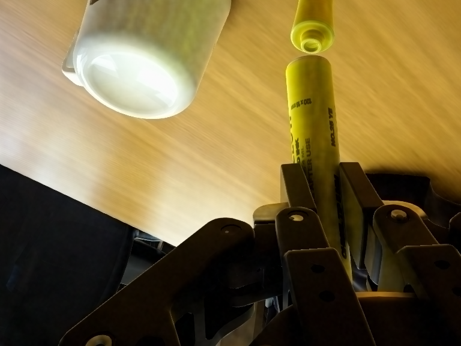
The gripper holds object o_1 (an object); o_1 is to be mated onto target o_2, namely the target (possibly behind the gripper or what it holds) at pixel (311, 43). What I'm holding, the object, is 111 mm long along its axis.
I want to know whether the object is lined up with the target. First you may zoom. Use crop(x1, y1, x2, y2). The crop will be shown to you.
crop(230, 0, 380, 150)
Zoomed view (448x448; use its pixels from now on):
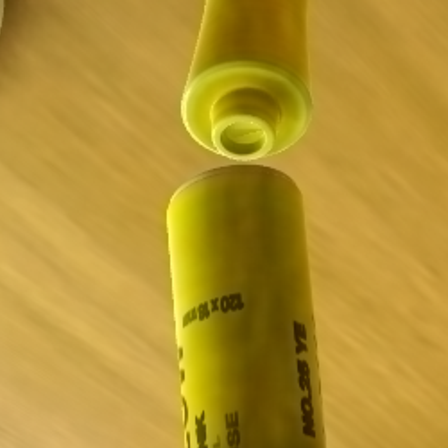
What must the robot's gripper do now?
Tilt the object's tail end 9.1° left and 11.1° closer to the camera, pivoting on its leading end. Shift the object 1.9 mm farther from the camera. Then slide it straight on.
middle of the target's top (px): (244, 129)
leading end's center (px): (233, 199)
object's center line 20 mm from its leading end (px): (245, 331)
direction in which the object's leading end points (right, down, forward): [-0.02, -0.94, 0.35]
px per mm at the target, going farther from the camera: 5.3
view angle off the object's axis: 57.9°
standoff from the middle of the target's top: 15.3 mm
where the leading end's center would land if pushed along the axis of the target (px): (242, 119)
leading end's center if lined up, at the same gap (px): (236, 209)
